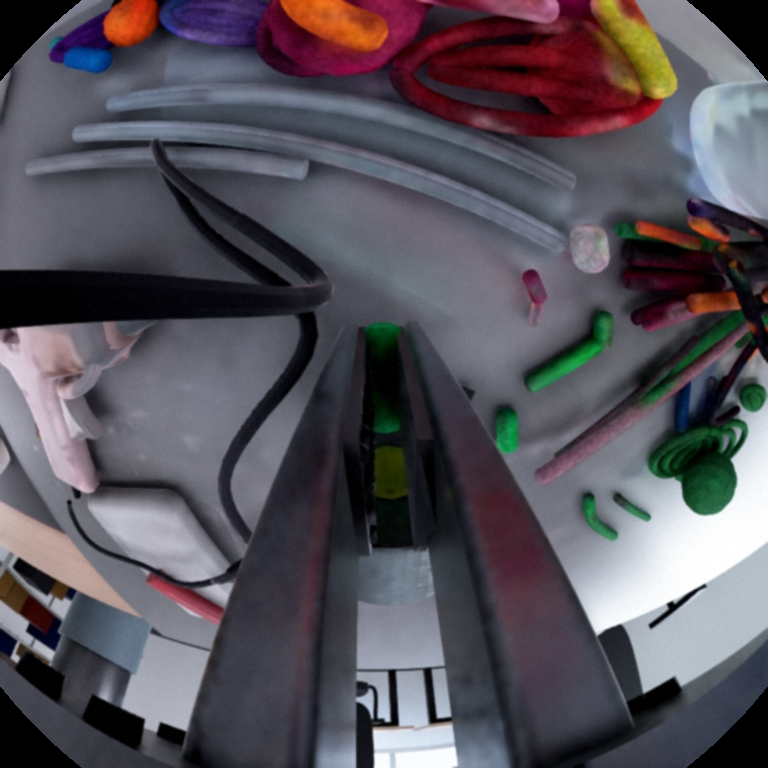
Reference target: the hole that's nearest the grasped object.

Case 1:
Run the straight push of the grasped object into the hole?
No. Swing the grasped object's rear end 4 degrees nearer to the camera, pivoting on its leading end. Shift the grasped object 10.2 mm nearer to the camera. Then slide it straight in.
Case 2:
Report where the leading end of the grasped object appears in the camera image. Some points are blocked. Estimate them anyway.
[385, 427]
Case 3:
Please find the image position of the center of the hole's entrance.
[388, 470]
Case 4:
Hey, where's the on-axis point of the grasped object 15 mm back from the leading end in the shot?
[383, 376]
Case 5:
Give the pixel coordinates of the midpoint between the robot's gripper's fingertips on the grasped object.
[383, 369]
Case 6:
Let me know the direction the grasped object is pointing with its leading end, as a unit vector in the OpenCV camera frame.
[0.04, 0.91, 0.41]
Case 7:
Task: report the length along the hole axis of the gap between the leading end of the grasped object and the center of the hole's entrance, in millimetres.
6.7
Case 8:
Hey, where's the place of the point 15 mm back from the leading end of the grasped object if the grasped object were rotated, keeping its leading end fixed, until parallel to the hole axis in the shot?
[385, 378]
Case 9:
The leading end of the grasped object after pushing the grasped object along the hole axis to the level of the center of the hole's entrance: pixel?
[386, 446]
